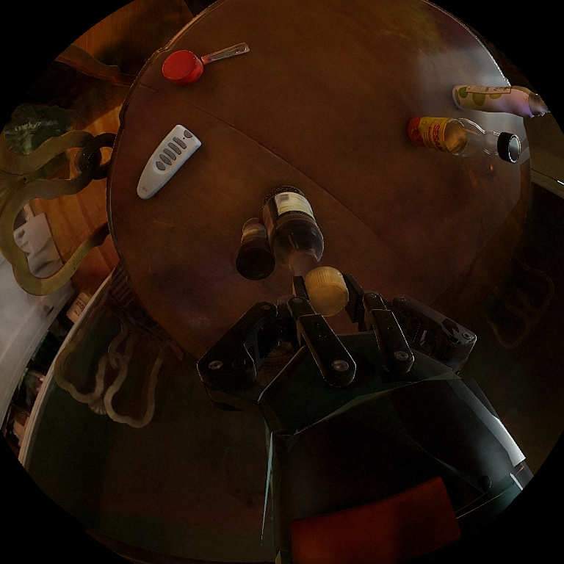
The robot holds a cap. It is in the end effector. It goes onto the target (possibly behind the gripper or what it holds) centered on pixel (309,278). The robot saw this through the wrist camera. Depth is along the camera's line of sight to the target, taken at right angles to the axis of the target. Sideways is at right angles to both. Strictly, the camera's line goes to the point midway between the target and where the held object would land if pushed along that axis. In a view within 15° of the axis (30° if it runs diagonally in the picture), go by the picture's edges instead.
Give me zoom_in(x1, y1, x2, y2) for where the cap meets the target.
zoom_in(280, 240, 380, 340)
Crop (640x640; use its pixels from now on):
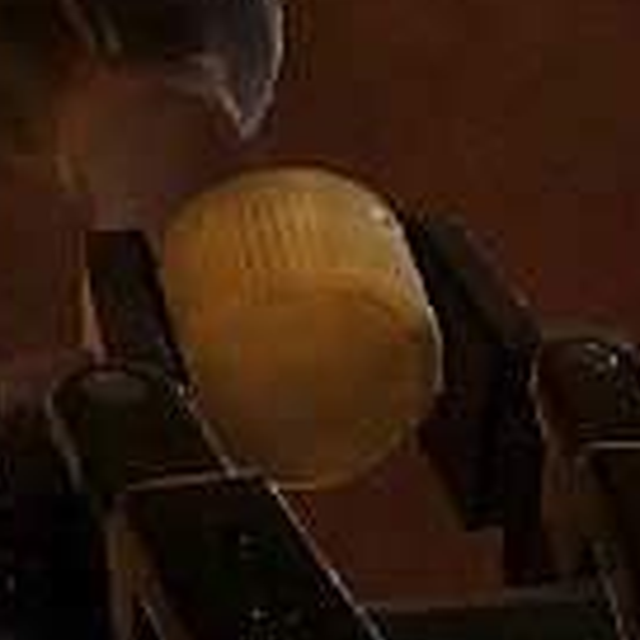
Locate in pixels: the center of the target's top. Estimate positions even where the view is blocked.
(187, 244)
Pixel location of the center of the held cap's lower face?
(275, 287)
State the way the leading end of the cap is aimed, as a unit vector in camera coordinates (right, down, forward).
[-0.01, -0.58, 0.81]
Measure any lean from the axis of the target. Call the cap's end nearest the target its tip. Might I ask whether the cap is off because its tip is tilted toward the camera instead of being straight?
No
